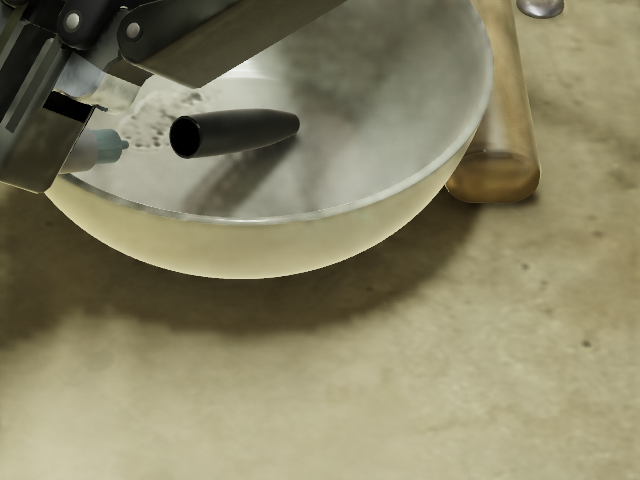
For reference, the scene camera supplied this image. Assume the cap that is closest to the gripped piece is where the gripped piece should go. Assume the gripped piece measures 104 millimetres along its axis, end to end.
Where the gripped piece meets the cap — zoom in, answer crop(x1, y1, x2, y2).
crop(70, 0, 330, 260)
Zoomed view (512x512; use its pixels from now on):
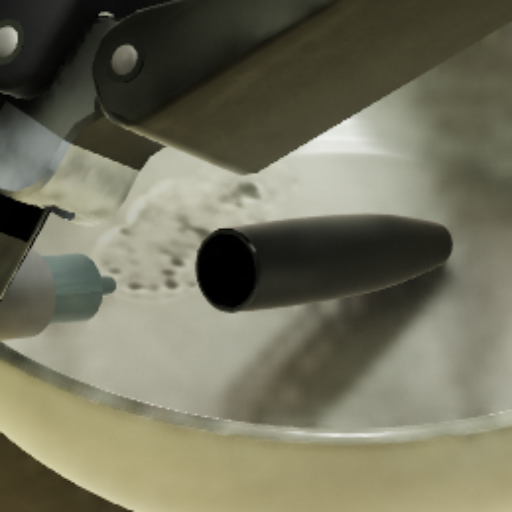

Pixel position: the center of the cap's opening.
(226, 270)

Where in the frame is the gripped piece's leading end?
(113, 284)

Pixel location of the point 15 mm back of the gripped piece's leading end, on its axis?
(33, 291)

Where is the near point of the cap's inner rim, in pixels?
(255, 266)

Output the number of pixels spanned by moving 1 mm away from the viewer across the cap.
5.3

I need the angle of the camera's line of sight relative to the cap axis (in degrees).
40°

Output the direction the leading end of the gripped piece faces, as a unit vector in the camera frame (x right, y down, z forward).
[0.65, -0.09, 0.75]

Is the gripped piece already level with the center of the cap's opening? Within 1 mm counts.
no

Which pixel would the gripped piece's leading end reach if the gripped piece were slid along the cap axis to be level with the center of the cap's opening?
(254, 266)

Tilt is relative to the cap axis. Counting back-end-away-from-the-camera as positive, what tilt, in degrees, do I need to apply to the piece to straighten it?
-4 degrees

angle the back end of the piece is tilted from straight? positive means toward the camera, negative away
-4°

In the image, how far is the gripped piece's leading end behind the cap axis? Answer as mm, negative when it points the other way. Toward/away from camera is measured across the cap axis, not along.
-5.3

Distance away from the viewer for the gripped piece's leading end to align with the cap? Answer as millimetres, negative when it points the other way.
+5.3
